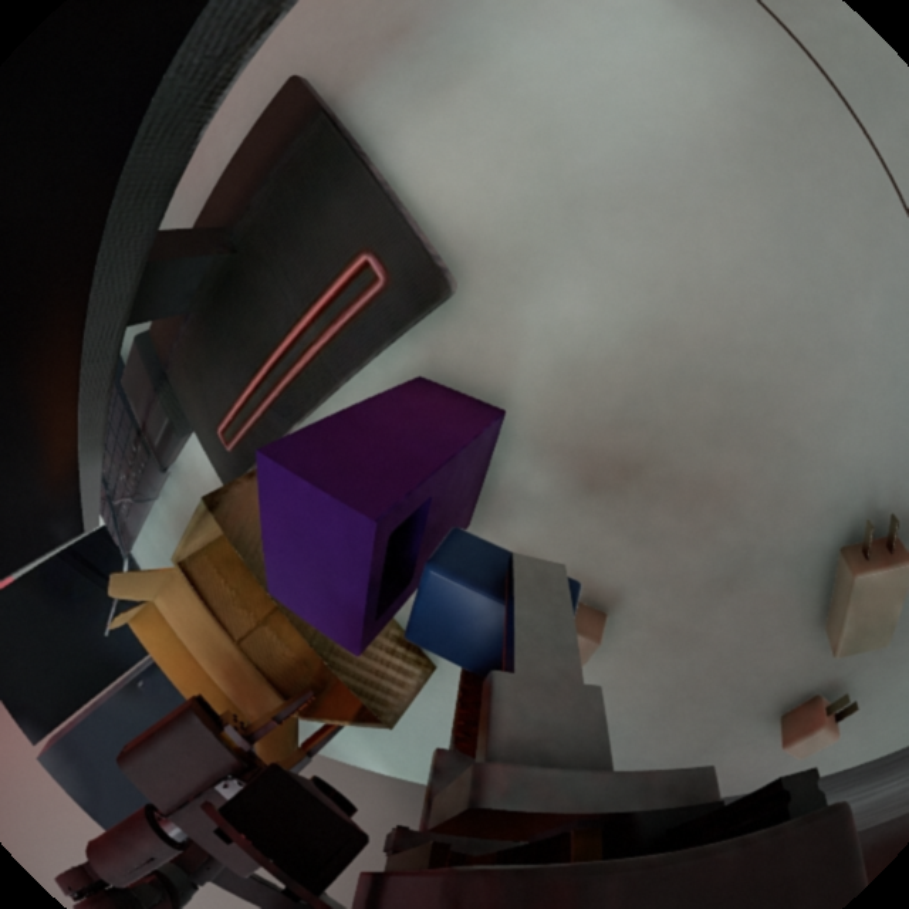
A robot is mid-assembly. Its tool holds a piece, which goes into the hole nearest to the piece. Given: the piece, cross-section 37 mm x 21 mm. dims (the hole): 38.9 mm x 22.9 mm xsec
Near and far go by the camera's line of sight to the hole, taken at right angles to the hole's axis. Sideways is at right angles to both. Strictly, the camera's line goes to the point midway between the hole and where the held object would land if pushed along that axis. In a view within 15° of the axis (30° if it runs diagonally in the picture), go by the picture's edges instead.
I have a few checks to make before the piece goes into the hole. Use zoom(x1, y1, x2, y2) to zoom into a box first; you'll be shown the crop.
zoom(280, 410, 560, 690)
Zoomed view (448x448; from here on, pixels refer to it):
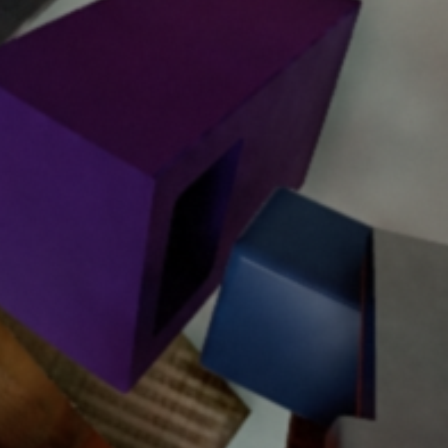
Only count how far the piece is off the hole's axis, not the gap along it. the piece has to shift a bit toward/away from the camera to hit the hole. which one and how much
toward, 8 mm
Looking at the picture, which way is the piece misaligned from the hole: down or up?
Down
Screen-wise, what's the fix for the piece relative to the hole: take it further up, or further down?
Take it further up on the screen.
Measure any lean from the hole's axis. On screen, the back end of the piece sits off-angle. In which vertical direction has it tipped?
Up
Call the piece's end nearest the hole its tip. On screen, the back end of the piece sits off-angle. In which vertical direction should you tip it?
Down
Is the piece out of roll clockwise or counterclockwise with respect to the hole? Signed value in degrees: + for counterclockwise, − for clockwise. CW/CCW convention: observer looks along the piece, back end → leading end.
-2
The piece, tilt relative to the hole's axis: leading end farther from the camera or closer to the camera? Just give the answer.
Closer
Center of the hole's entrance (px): (196, 243)
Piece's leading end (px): (230, 275)
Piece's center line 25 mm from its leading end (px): (347, 331)
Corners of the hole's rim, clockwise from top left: (174, 199), (245, 133), (211, 274), (151, 341)
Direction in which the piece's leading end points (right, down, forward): [-0.89, -0.39, 0.23]
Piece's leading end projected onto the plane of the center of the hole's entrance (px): (200, 258)
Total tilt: 3 degrees
